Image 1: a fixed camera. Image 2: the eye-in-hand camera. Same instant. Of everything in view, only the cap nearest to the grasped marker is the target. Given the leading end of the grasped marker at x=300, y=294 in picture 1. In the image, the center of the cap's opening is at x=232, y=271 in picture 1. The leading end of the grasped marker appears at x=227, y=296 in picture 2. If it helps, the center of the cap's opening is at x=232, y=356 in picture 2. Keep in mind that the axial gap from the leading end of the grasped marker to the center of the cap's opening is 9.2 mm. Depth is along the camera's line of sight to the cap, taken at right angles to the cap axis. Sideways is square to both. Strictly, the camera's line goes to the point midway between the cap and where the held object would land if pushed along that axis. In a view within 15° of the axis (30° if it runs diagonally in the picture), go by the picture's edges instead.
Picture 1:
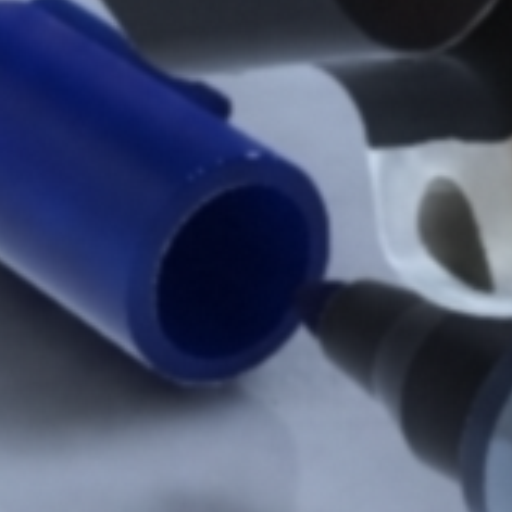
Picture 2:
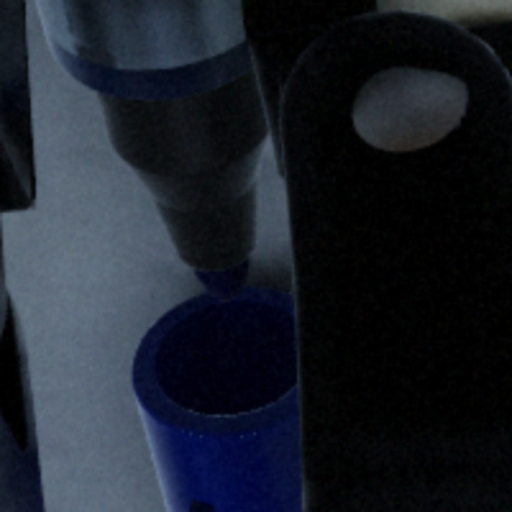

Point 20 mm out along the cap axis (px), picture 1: x=397, y=381
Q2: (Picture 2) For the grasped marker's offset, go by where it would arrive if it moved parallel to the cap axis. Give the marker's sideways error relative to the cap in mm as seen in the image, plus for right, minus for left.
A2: +0.7 mm
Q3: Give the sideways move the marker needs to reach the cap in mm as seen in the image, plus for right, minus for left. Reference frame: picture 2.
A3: -0.7 mm
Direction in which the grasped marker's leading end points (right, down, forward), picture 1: [-0.56, -0.32, 0.76]
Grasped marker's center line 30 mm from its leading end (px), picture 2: x=172, y=25
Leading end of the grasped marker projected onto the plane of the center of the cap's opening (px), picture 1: x=225, y=244
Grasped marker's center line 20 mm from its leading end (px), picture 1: x=468, y=384
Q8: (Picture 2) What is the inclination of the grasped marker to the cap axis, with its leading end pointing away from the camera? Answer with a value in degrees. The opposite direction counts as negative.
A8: 5
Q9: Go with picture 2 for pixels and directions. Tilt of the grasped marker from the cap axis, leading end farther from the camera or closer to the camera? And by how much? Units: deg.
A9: Farther, 5°
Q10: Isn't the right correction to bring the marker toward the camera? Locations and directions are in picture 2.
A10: No
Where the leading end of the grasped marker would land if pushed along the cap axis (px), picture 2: x=244, y=374
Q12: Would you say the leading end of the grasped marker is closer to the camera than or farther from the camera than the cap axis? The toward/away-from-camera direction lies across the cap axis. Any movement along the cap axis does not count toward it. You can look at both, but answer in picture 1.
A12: Closer
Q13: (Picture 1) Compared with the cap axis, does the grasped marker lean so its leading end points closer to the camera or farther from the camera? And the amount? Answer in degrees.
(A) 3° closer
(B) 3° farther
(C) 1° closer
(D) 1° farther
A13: B
